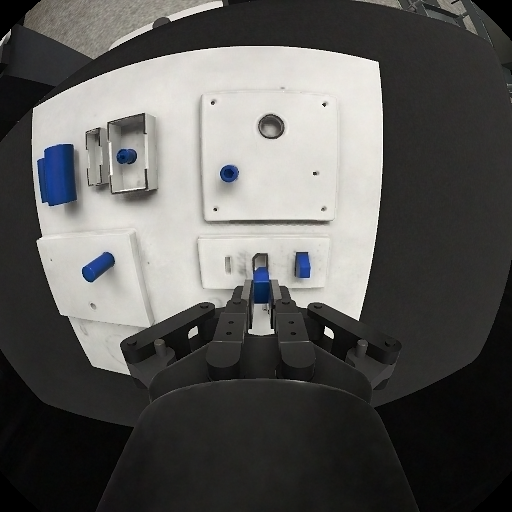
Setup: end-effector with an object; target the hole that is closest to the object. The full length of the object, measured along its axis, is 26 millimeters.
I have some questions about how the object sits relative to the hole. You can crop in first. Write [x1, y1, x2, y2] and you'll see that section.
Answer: [200, 210, 300, 310]
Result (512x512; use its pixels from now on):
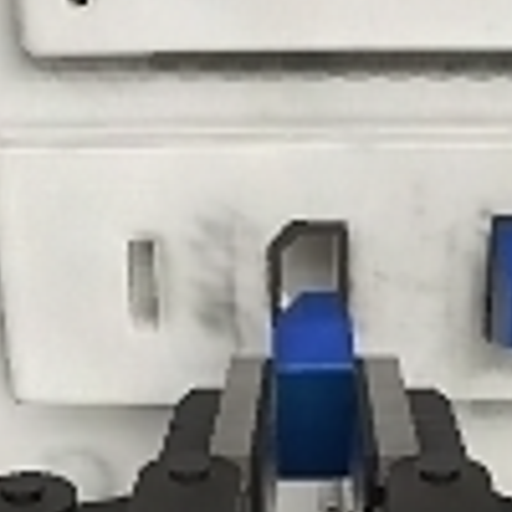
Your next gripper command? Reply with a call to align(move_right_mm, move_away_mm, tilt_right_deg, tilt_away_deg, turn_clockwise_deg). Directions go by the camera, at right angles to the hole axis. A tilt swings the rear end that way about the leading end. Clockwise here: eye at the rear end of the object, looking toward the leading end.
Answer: align(0.1, -5.4, -1, -5, 0)
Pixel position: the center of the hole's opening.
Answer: [308, 283]
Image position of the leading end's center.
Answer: [310, 337]
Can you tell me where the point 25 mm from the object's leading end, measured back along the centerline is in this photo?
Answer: [314, 424]
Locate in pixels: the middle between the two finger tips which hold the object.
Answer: [314, 435]
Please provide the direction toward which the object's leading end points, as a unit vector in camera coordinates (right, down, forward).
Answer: [-0.01, -0.44, 0.90]
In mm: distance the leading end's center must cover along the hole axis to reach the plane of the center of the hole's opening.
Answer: 9.9 mm
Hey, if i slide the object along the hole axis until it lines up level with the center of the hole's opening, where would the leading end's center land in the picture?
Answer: [309, 312]
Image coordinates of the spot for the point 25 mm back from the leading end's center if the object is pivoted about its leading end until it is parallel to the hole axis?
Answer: [312, 411]
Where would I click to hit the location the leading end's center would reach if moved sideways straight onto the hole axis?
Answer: [309, 307]
